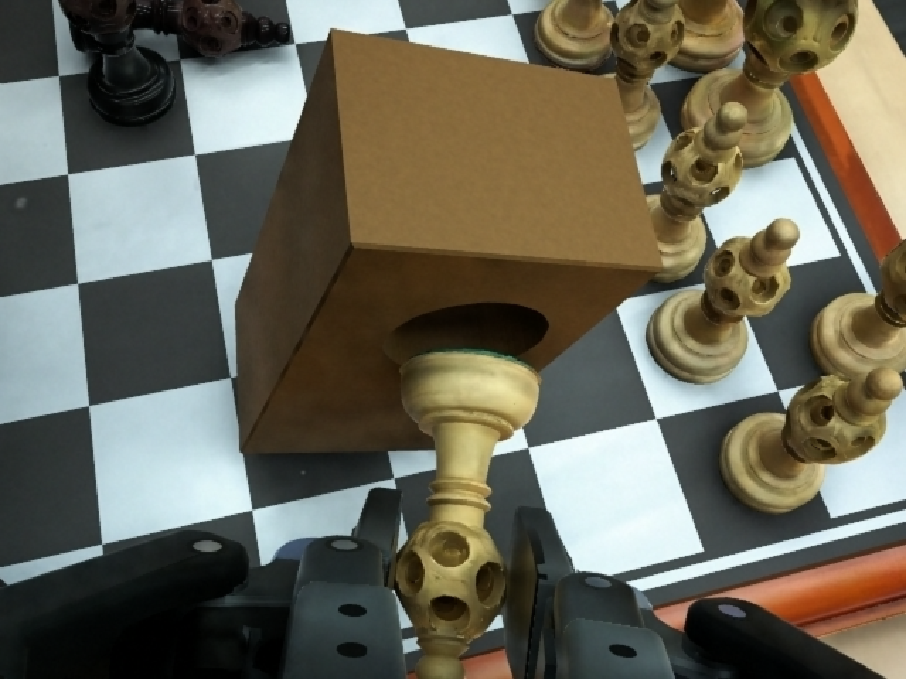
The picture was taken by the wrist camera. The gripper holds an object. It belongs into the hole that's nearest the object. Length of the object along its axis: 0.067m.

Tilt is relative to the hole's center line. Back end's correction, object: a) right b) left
a
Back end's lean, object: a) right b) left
b
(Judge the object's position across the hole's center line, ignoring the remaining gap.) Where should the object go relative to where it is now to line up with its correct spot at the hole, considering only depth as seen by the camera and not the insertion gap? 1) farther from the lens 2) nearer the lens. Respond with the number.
2
